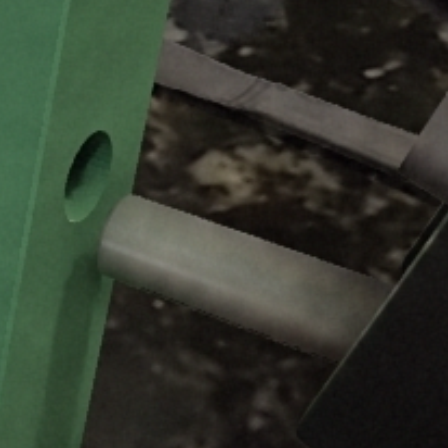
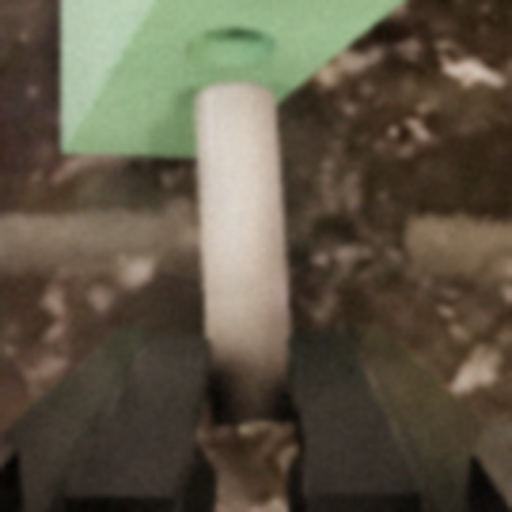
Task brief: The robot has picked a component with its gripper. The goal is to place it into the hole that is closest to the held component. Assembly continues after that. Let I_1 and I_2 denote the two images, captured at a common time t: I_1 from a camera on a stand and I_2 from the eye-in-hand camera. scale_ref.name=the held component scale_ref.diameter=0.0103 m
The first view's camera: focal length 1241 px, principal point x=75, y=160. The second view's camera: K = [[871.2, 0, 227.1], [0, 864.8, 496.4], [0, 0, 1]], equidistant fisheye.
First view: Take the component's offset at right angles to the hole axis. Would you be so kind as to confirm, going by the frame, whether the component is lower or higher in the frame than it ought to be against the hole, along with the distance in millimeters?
Lower, 5.3 mm
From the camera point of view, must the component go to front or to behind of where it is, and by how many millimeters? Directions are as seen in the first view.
To front, 5.2 mm
